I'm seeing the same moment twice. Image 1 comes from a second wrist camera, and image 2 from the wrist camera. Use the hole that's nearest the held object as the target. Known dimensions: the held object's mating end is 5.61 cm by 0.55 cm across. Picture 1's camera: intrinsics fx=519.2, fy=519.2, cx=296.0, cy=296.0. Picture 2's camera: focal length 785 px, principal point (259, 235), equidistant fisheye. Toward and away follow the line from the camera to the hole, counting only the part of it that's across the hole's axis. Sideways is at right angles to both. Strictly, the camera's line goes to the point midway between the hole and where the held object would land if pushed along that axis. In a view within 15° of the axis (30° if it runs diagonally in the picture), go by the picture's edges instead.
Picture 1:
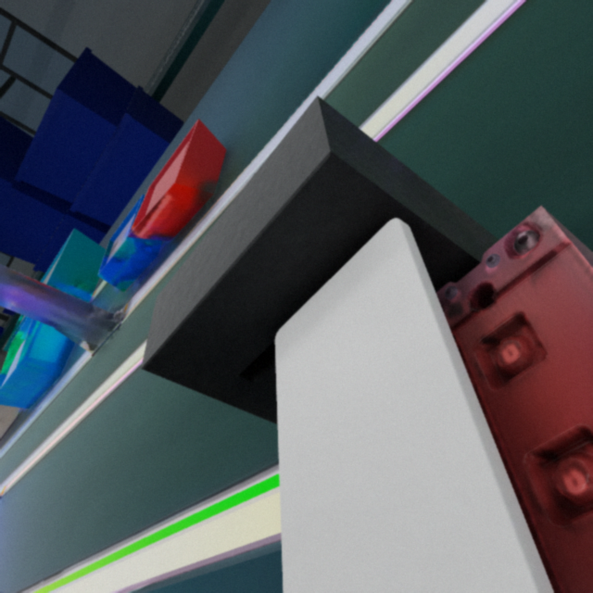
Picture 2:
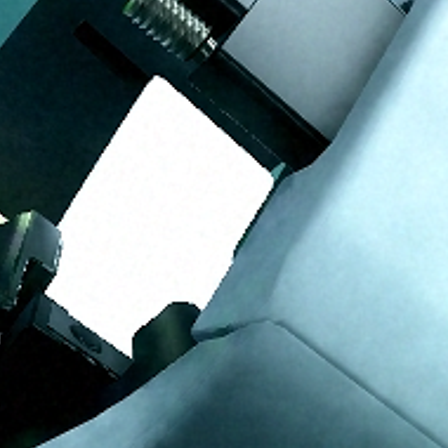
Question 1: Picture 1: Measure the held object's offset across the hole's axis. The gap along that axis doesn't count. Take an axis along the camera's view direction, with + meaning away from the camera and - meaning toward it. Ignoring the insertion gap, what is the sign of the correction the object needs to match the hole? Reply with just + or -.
+

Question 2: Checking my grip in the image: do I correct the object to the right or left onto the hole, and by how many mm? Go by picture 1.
Left, 15.0 mm

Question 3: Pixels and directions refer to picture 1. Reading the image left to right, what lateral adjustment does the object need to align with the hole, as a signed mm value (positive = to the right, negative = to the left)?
-15.0 mm

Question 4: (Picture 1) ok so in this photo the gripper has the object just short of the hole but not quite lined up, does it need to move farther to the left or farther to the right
farther to the left
